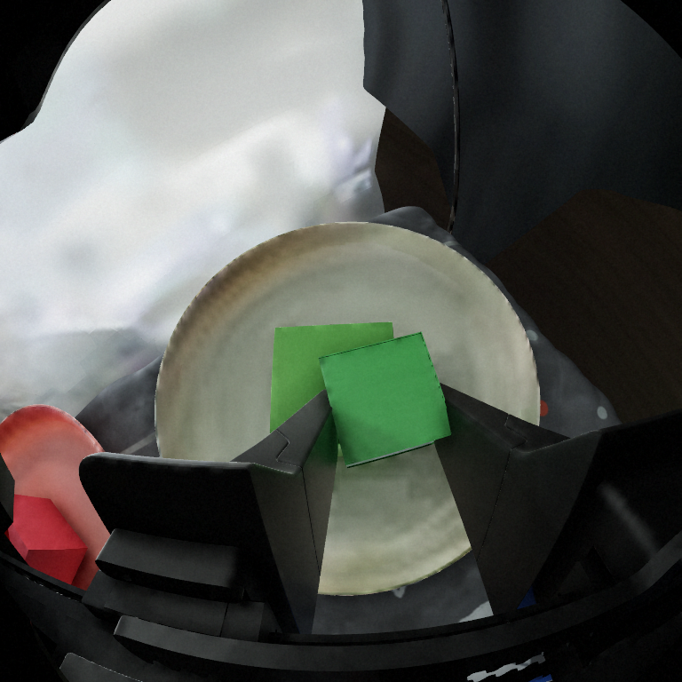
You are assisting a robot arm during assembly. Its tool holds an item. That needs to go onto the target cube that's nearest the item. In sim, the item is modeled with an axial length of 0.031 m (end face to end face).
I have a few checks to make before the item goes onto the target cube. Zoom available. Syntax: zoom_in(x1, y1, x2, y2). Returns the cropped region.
zoom_in(130, 260, 480, 610)
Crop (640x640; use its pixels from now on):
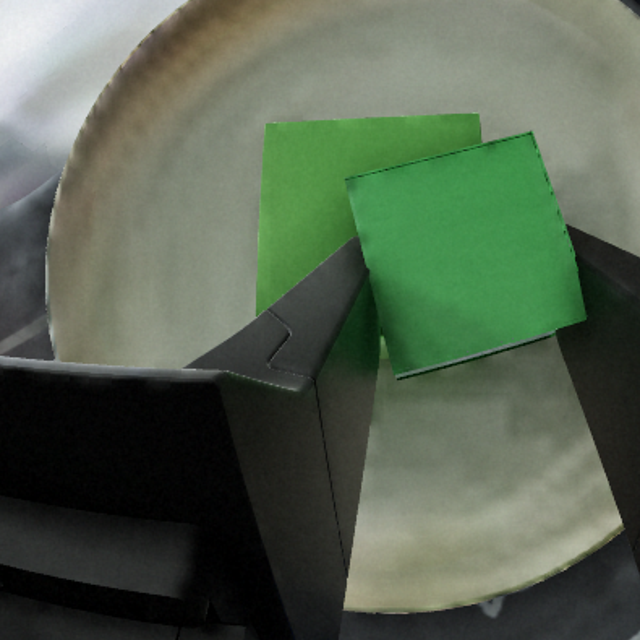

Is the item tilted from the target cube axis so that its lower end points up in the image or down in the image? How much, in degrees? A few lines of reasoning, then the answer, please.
Lower end at x=454, y=283
30 mm back along its center line: x=468, y=247
If it were straight, that would be at x=458, y=242
The difference has a component of 5.5 px down in the image
At about 6.46 px/mm, that's 5.5 / 6.46 = 0.9 mm
Its tail end leans asin(0.9 / 30) = 2° that way, so its lower end points up in the image
Final answer: up, 2°

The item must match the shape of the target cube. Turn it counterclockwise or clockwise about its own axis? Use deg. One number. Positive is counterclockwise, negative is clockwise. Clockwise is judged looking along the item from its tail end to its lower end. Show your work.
Across its lower end, its midline runs from x=377, y=303 to x=529, y=262
Matched to the target cube, that would run from x=374, y=285 to x=532, y=280
So it's rolled about 13° counterclockwise
Final answer: -13

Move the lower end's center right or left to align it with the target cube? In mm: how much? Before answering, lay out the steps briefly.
Lower end at x=454, y=283, target cube at x=371, y=221
Gap along the axis ≈ 5.4 mm
Pushed straight on, it lands at x=454, y=289
Its miss has a component of 82.2 px right
Scale that way ≈ 4.85 px/mm
Offset = 82.2 / 4.85 = 16.9 mm
Final answer: left, 16.9 mm

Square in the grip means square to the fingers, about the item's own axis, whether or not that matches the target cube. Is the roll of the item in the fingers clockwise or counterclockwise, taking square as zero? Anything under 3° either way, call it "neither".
counterclockwise

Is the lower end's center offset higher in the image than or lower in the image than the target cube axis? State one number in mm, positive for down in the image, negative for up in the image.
15.1

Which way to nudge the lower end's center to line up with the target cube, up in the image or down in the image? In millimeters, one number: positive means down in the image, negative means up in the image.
-15.1

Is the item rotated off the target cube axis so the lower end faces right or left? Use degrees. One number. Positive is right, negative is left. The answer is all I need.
-3

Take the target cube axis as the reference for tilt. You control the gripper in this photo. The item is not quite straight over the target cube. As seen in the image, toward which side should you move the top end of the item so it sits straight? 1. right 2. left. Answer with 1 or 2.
2
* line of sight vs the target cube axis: 19°
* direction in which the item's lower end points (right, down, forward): [0.03, 0.38, 0.92]
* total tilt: 3°
